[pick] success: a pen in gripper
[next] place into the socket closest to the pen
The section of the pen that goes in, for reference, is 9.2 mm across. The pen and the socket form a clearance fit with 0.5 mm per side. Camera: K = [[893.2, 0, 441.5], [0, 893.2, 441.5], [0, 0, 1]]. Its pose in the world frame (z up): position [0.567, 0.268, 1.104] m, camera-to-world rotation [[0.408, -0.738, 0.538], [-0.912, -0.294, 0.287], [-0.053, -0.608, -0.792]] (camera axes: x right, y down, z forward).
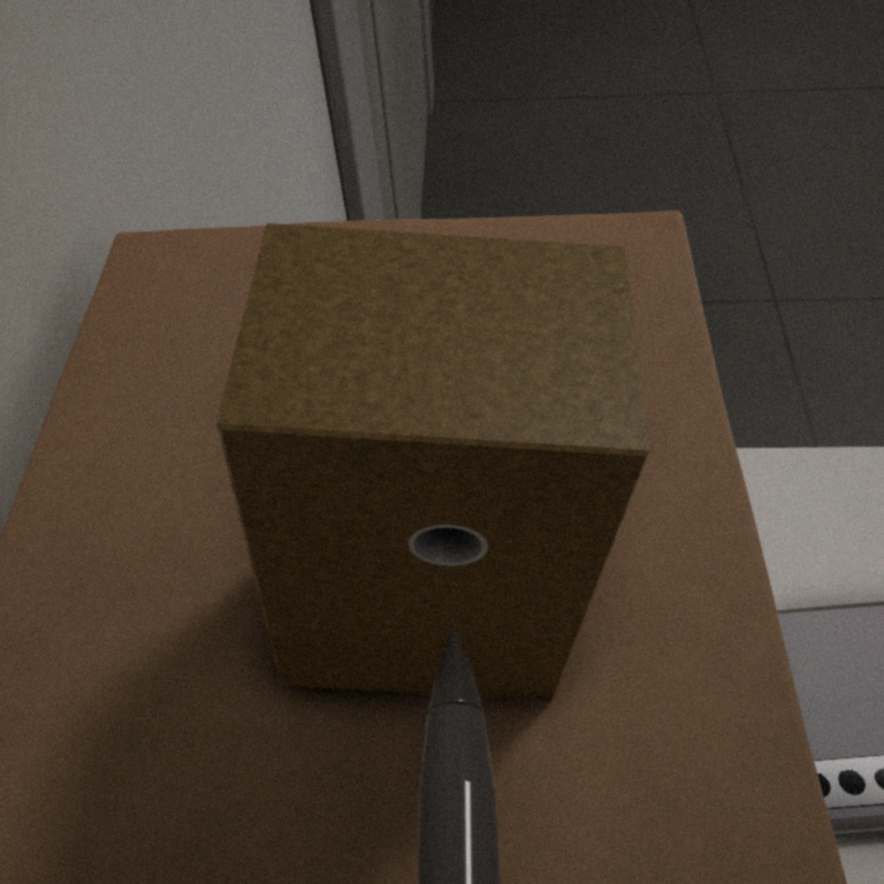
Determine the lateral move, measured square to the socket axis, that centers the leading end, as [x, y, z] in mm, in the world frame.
[-0.6, 1.5, -4.4]
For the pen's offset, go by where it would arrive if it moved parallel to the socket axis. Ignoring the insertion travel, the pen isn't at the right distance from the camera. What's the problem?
It's too close to the camera.
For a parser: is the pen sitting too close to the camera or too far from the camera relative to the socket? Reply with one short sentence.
It is too close to the camera.
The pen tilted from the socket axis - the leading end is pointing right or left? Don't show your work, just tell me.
left
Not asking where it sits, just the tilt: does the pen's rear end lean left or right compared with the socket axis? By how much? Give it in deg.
right, 3°
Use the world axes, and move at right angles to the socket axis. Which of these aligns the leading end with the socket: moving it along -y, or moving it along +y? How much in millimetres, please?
+y, 1.5 mm
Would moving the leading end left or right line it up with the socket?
left
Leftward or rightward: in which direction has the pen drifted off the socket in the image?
Rightward
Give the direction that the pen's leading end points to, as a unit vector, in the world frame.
[0.90, 0.42, -0.08]
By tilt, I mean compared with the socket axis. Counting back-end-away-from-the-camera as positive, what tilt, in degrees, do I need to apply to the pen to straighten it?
5 degrees
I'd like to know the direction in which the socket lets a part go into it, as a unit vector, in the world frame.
[0.93, 0.37, 0.00]
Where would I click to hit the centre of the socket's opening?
(448, 545)
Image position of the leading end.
(453, 632)
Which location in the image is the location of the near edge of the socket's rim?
(448, 527)
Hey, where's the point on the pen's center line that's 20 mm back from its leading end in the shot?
(457, 778)
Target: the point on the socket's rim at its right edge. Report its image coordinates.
(482, 547)
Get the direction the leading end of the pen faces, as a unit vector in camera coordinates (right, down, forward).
[-0.01, -0.74, 0.67]
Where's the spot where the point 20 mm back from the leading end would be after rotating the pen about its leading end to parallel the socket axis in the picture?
(447, 783)
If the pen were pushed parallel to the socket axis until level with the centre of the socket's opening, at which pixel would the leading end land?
(457, 530)
